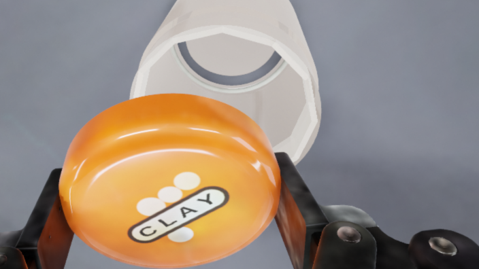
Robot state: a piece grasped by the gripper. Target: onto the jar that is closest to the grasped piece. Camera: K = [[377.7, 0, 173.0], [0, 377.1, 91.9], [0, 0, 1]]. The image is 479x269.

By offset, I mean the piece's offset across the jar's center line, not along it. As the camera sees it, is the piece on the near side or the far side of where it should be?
the far side
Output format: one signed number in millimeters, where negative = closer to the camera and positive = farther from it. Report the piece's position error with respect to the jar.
20
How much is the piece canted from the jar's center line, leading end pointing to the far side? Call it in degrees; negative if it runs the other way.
-5
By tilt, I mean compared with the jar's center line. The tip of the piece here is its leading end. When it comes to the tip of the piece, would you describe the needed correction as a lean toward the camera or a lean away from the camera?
Away
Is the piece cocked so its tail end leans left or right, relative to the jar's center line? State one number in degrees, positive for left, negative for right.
-13
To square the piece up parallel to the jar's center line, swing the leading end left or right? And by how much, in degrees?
13° right
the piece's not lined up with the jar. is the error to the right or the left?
to the left
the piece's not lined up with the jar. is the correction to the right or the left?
to the right
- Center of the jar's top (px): (220, 116)
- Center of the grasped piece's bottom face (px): (170, 176)
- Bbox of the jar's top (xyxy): [131, 28, 317, 186]
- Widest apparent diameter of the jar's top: 186 px
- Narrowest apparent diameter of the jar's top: 157 px
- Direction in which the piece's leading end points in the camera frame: [-0.04, -0.57, 0.82]
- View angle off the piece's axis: 48°
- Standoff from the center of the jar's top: 14 mm
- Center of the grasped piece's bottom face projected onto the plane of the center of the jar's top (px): (177, 151)
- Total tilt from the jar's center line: 14°
